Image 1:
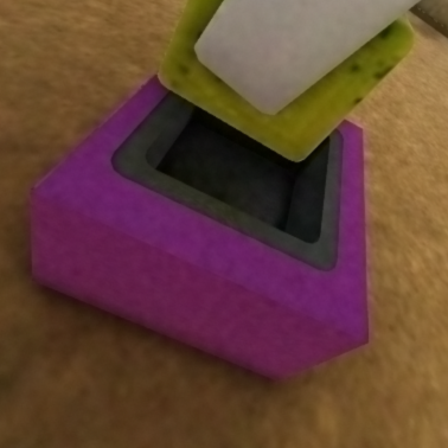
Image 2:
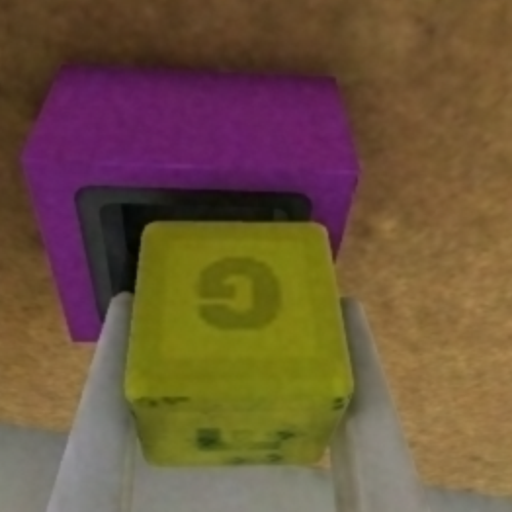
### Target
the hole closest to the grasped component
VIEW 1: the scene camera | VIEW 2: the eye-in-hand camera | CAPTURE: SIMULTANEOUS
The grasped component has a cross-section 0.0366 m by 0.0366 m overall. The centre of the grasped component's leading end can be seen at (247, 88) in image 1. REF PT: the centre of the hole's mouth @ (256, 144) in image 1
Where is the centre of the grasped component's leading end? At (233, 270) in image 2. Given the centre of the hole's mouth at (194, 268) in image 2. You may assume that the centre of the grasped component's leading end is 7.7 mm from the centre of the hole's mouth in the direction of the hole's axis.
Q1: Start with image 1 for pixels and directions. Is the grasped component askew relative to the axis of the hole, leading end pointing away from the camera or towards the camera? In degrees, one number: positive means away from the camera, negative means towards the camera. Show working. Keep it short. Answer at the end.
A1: If it were straight, the grasped component would be seen about 57° from end-on
It's seen about 58° from end-on
Its rear end leans 58 - 57 = 1° away from the camera, so its leading end points towards the camera
Final answer: -1
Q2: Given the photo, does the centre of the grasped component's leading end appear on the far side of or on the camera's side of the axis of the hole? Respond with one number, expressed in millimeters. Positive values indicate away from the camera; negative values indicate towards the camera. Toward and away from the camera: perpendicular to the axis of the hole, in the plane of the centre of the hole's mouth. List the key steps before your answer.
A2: Image 1: leading end at (247, 88), hole at (256, 144)
Image 2: leading end at (233, 270), hole at (194, 268)
Let g be the gap along the axis, d the offset away from image 1's camera, and s the offset to the right in image 1
s ≈ -9.1 mm
In image 1 it looks 10.8 mm out along the axis: 0.76 g + 0.65 d + 0.05 s = 10.8
In image 2 it looks 8.5 mm across the axis (right is positive): 1.0 d - 0.02 s = 8.5
Solving: g = 7.7 mm, d = 8.3 mm
Final answer: 8.3
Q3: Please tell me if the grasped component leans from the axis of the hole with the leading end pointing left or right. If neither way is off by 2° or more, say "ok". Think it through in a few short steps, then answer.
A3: Leading end at (247, 88)
10 mm back along its center line: (267, 59)
If it were straight, that would be at (264, 57)
The difference has a component of 3.3 px right
At about 4.22 px/mm, that's 3.3 / 4.22 = 0.8 mm
Its rear end leans asin(0.8 / 10) = 5° that way, so its leading end points left
Final answer: Left
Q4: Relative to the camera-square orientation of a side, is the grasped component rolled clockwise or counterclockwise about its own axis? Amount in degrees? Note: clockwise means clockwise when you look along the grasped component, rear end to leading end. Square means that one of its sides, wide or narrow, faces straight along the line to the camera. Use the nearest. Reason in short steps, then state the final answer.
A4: Across its leading end, its midline runs from (185, 49) to (304, 124)
Square to the camera, that would run from (187, 47) to (304, 126)
So it's rolled about 4° counterclockwise
Final answer: Counterclockwise, 4°
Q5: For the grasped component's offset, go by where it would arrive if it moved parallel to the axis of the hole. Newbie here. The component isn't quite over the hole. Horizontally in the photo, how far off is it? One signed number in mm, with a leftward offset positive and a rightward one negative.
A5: +9.1 mm
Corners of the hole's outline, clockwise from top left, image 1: (211, 68), (330, 133), (318, 248), (138, 161)
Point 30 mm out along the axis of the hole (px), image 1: (318, 48)
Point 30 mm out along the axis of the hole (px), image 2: (187, 381)
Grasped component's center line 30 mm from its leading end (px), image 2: (236, 402)
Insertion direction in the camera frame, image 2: [-0.01, -0.71, 0.71]
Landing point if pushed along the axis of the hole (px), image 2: (232, 245)
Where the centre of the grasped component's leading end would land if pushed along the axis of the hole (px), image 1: (236, 109)
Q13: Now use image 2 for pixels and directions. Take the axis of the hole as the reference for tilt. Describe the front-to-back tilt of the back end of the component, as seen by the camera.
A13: Leaning away from the camera
